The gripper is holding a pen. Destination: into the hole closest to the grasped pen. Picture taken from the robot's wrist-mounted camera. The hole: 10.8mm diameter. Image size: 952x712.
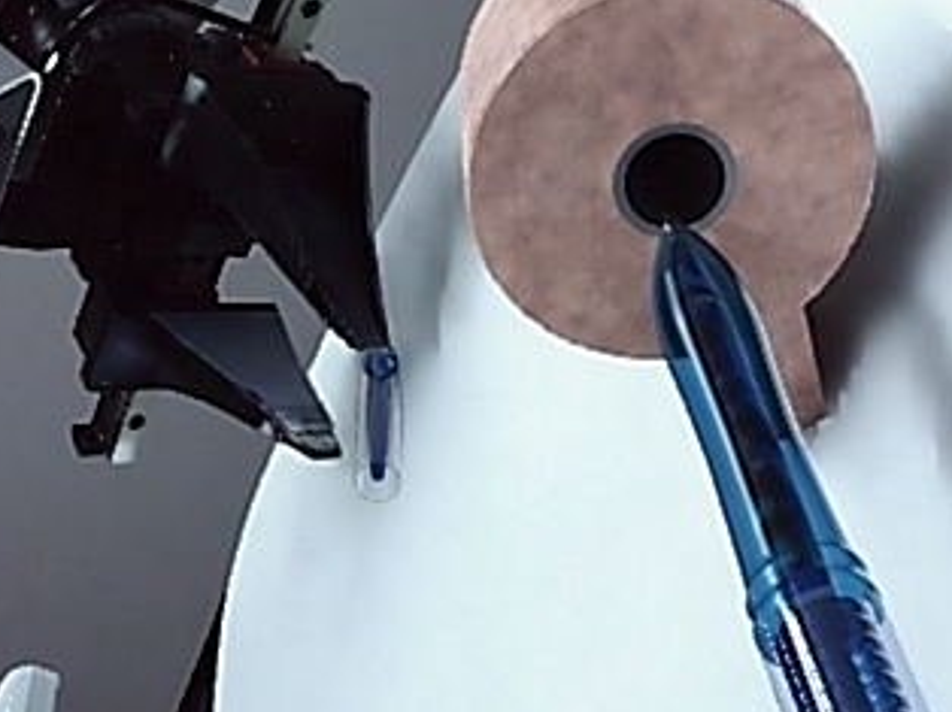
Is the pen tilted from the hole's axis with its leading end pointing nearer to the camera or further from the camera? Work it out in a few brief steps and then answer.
Leading end at (666, 211)
50 mm back along its center line: (799, 570)
If it were straight, that would be at (771, 490)
The difference has a component of 90.7 px further from the camera
At about 9.99 px/mm, that's 90.7 / 9.99 = 9.1 mm
Its back end leans asin(9.1 / 50) = 10° that way, so its leading end points nearer to the camera
=> nearer
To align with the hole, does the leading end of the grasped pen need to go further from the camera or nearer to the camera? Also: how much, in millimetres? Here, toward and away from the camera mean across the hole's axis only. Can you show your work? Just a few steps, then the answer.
Leading end at (666, 211), hole at (675, 181)
Gap along the axis ≈ 2.0 mm
Pushed straight in, it lands at (663, 203)
Its miss has a component of 16.6 px further from the camera
Scale that way ≈ 8.56 px/mm
Offset = 16.6 / 8.56 = 1.9 mm
=> 1.9 mm nearer
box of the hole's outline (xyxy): [624, 133, 725, 228]
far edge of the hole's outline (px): (691, 224)
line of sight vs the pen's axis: 37°
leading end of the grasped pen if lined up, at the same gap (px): (678, 189)
